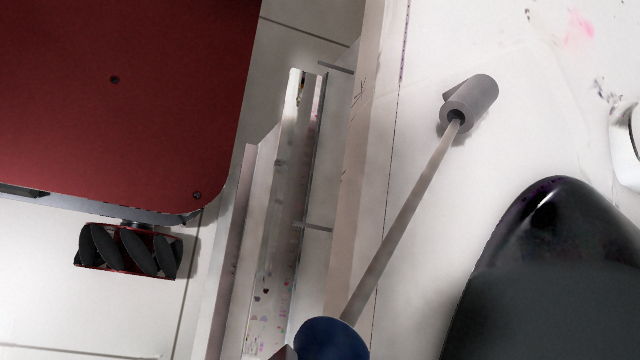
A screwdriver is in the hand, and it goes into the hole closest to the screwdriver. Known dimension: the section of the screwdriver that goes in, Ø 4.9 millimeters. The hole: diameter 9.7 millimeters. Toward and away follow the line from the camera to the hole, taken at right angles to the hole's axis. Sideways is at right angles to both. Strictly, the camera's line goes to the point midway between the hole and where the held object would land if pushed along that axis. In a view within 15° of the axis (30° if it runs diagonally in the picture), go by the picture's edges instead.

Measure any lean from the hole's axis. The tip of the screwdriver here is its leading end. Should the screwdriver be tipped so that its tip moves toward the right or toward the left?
Its tip should move toward the right.
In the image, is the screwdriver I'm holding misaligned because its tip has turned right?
No
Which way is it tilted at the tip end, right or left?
left
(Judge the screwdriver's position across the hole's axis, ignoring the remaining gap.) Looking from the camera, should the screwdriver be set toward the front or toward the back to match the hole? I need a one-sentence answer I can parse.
It should be set toward the back.
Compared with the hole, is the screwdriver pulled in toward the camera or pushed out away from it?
Pulled in
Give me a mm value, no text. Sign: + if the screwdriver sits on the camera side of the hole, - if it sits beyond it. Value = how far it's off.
2.0
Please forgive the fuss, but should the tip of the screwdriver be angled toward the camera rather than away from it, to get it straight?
Yes
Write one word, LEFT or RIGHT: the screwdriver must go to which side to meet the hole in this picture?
LEFT
